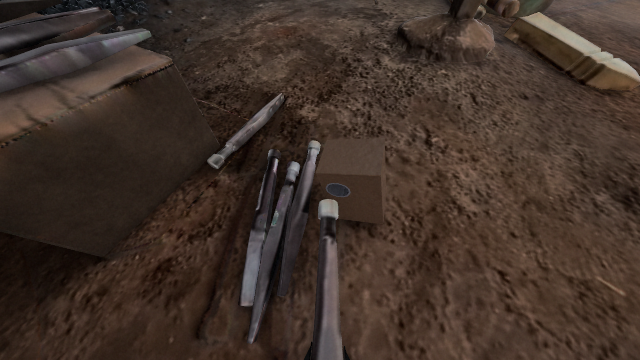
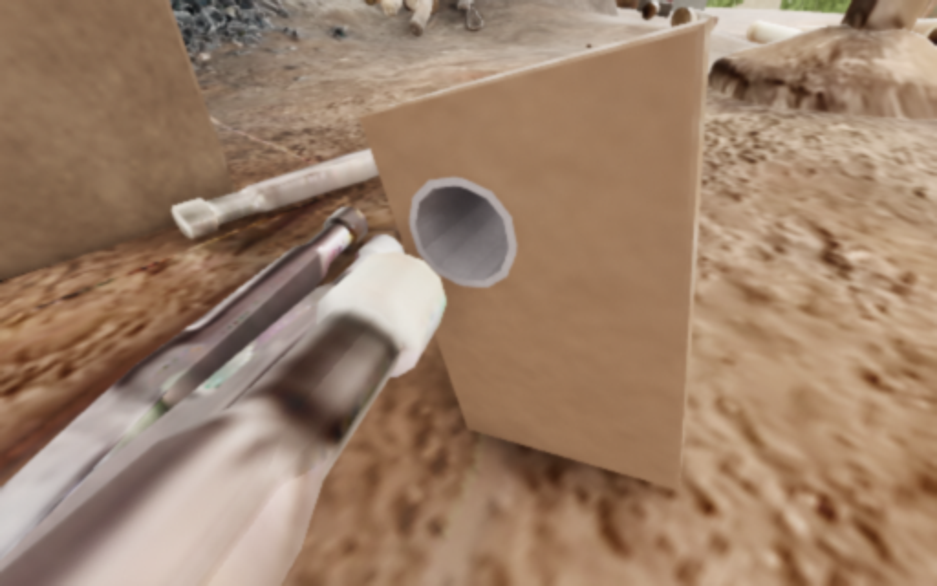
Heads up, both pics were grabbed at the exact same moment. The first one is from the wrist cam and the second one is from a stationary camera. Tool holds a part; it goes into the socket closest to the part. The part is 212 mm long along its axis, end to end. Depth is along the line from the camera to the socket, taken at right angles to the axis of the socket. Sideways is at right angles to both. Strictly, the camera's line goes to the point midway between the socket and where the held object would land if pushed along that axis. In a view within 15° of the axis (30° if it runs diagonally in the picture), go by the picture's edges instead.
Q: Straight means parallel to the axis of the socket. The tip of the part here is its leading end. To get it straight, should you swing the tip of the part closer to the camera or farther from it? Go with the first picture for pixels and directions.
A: closer
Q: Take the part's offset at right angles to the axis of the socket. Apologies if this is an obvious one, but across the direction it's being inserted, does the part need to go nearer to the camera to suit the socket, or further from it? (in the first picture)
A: nearer
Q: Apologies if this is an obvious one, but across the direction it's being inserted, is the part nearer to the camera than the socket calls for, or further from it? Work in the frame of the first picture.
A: further
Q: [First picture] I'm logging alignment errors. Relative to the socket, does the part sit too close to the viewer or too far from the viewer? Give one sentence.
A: It sits too far from the viewer.
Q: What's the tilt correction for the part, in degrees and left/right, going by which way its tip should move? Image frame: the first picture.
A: 12° right
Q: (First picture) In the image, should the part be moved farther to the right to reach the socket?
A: Yes
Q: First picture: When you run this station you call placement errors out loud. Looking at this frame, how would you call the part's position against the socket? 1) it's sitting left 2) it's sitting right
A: 1
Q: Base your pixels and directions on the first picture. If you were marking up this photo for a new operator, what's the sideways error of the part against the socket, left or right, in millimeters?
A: Left, 6 mm
